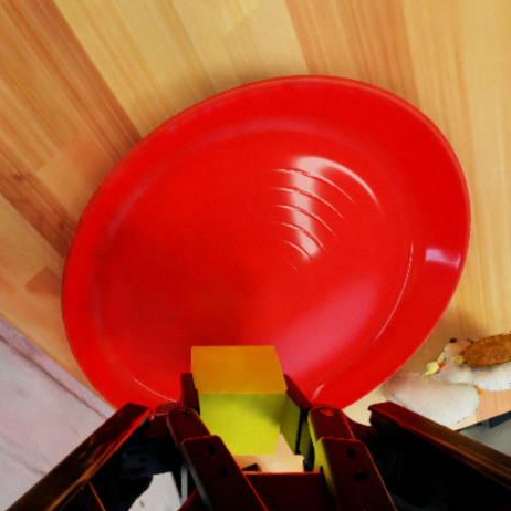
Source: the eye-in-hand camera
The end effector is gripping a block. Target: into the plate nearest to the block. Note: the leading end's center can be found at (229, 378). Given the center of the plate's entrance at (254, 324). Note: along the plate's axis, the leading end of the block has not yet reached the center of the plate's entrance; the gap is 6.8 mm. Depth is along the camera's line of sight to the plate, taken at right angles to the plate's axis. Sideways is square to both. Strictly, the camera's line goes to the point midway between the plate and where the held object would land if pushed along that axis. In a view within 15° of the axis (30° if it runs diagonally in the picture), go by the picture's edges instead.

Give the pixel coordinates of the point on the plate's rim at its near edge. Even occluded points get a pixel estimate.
(187, 116)
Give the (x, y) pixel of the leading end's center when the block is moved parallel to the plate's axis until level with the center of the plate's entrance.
(226, 369)
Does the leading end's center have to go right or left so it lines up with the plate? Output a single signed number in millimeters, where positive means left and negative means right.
-20.7
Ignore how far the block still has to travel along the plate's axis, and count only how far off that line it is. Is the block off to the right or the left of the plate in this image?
The left
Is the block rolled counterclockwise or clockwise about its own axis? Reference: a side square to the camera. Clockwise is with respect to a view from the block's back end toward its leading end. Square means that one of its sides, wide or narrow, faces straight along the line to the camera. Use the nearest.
clockwise
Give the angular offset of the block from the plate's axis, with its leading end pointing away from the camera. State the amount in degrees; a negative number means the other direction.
+8
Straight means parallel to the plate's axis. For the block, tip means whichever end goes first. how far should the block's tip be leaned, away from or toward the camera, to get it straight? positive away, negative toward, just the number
-8°
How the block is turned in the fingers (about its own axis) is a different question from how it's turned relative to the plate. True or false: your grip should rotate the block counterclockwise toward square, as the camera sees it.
True
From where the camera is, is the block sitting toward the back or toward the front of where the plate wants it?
back
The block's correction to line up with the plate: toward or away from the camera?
Toward
